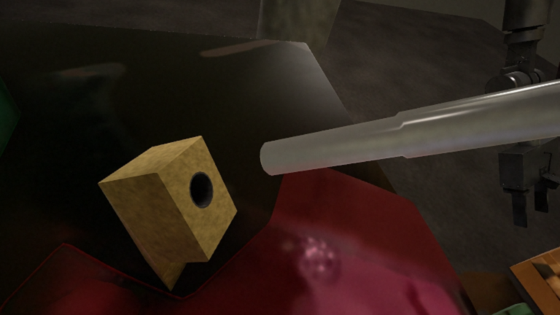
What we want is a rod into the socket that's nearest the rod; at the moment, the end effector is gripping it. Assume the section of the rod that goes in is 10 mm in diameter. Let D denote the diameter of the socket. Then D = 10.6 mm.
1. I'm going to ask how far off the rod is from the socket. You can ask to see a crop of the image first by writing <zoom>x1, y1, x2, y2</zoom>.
<zoom>130, 10, 420, 300</zoom>
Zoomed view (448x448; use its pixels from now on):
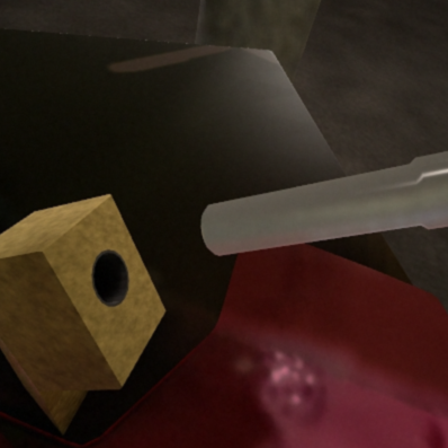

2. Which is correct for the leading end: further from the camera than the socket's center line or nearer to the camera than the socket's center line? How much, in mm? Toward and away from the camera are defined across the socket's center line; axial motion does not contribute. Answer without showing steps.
2.7 mm further

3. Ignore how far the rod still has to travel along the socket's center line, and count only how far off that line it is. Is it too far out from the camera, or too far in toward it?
Too far out from the camera, 2.7 mm.

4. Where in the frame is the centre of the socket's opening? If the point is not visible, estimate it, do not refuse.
(111, 277)

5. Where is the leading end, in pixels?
(210, 230)

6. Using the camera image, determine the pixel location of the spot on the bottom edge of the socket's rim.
(115, 303)

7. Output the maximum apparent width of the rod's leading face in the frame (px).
51

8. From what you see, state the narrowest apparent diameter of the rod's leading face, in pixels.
21

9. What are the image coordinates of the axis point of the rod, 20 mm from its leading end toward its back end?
(314, 212)

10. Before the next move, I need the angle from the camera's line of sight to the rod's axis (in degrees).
66

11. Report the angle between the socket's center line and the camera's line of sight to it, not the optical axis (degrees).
52

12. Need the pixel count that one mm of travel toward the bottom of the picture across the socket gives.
4.9

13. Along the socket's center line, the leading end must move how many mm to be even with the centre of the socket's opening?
22.2 mm

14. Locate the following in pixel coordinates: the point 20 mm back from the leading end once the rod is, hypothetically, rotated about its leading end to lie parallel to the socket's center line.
(314, 212)

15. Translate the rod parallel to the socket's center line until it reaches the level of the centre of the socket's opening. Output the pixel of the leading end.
(115, 247)
